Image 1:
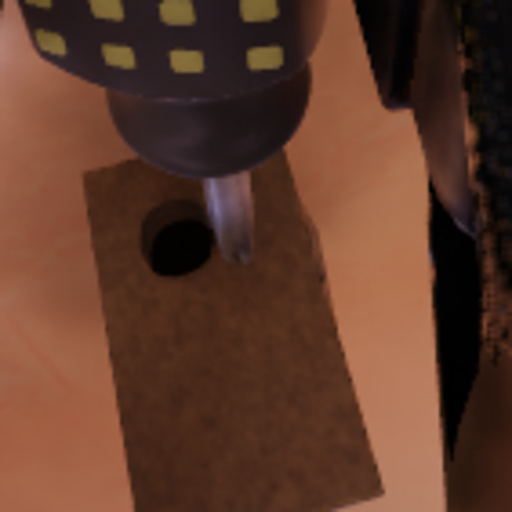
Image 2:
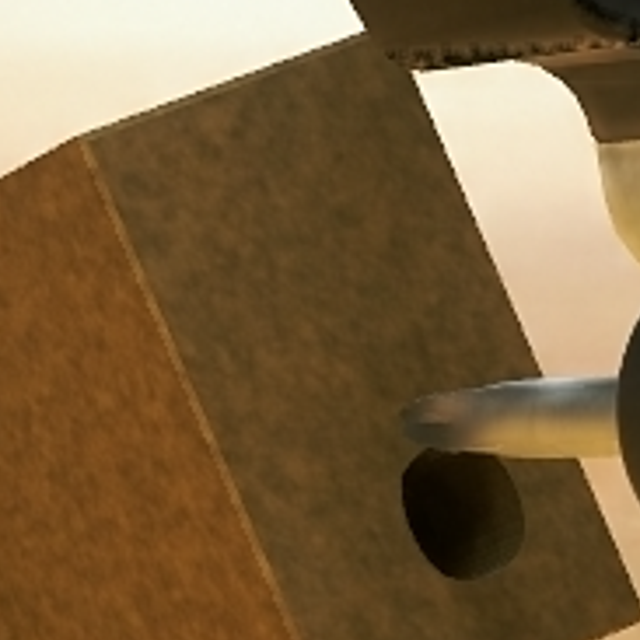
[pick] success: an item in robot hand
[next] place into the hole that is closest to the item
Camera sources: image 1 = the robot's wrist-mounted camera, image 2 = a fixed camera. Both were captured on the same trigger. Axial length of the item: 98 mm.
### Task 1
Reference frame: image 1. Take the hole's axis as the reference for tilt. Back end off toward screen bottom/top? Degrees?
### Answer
Toward screen top, 14.2°
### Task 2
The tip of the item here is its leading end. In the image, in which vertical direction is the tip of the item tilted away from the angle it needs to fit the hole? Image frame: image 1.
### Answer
Down
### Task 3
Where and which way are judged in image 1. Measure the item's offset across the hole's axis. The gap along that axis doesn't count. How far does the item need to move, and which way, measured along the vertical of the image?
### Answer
5.4 mm toward the top
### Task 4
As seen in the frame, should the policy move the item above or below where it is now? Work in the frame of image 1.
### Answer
Above
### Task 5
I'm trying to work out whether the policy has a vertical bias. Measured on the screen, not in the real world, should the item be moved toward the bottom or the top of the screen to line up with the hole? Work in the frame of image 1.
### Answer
Top
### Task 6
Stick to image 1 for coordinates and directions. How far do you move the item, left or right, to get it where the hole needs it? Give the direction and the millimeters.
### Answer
10.6 mm left
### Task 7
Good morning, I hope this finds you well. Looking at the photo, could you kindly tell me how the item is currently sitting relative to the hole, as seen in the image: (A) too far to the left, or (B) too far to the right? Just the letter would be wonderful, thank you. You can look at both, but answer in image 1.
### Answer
B
